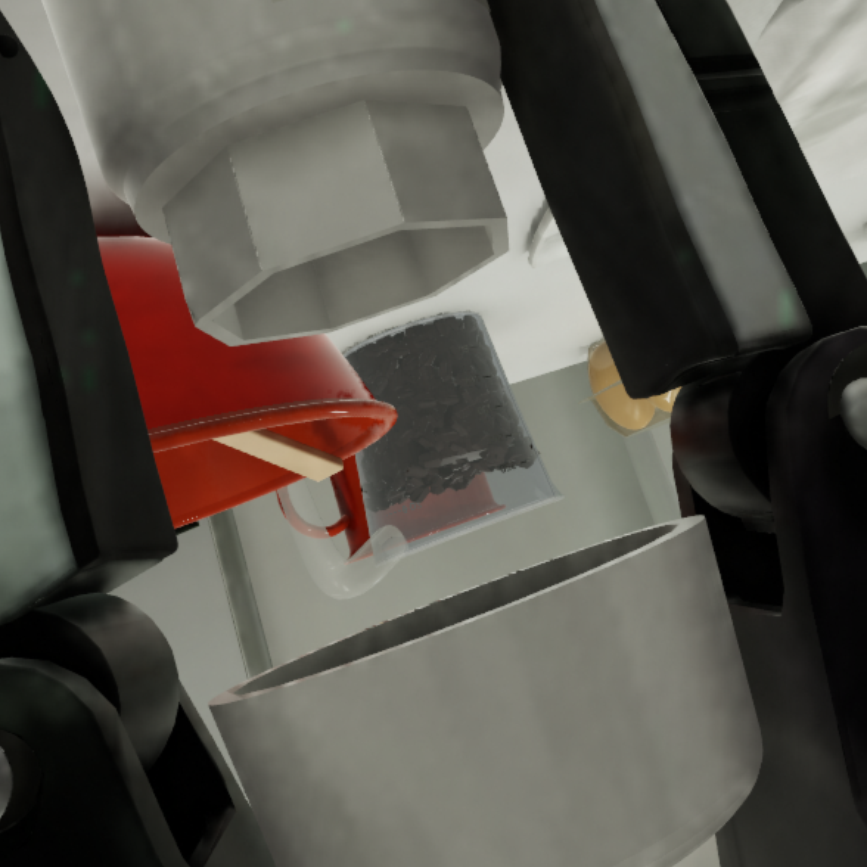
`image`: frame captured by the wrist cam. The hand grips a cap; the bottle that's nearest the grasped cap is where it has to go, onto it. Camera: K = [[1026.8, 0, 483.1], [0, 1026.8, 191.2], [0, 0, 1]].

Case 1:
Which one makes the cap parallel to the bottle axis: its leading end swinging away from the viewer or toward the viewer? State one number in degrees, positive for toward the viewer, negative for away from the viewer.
0.0
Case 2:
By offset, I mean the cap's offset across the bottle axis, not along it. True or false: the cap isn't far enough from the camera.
True
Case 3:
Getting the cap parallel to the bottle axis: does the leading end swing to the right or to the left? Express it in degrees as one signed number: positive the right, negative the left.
0.5
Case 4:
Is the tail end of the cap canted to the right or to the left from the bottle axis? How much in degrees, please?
Right, 0.5°
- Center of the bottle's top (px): (362, 285)
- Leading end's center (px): (462, 604)
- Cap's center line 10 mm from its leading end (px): (515, 769)
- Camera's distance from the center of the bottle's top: 8.7 cm
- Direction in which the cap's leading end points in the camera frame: [-0.33, -0.90, 0.30]
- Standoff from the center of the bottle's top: 25.7 mm
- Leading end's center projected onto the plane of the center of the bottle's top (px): (348, 239)
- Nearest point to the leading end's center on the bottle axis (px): (458, 594)
